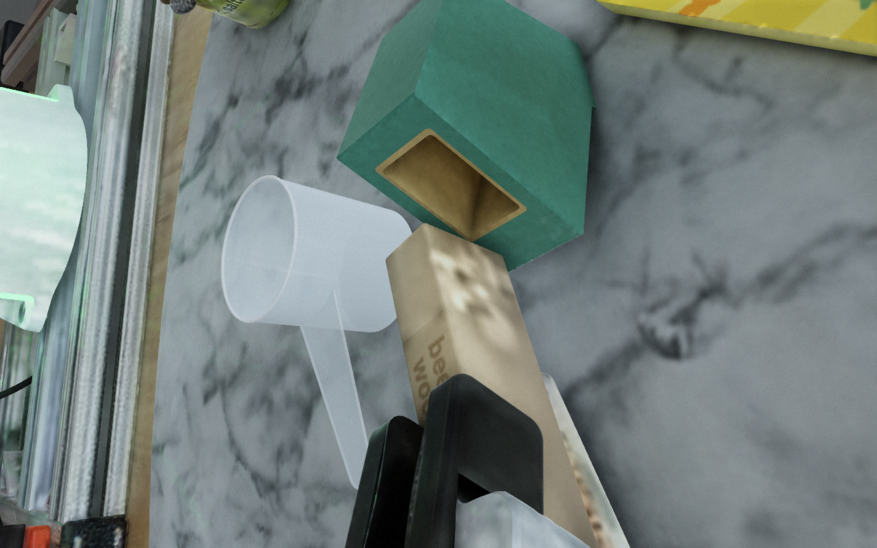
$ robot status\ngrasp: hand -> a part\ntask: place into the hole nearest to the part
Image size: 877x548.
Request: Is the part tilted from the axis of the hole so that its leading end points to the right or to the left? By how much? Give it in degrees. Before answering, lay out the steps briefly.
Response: Leading end at (444, 256)
30 mm back along its center line: (474, 368)
If it were straight, that would be at (420, 367)
The difference has a component of 53.5 px to the right
At about 4.87 px/mm, that's 53.5 / 4.87 = 11.0 mm
Its back end leans asin(11.0 / 30) = 22° that way, so its leading end points to the left
Answer: Left, 22 degrees

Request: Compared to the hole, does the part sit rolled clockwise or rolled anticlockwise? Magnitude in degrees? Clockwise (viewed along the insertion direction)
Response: Anticlockwise, 1 degree

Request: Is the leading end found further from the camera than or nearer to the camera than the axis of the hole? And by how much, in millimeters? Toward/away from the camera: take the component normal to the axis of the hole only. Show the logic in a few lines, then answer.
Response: Leading end at (444, 256), hole at (451, 189)
Gap along the axis ≈ 8.6 mm
Pushed straight in, it lands at (450, 229)
Its miss has a component of 38.7 px further from the camera
Scale that way ≈ 2.98 px/mm
Offset = 38.7 / 2.98 = 13.0 mm
Answer: Further, 13.0 mm
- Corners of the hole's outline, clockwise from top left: (380, 171), (430, 133), (521, 207), (469, 238)
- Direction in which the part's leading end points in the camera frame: [-0.20, -0.78, 0.59]
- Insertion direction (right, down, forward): [0.17, -0.77, 0.61]
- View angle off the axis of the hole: 45 degrees
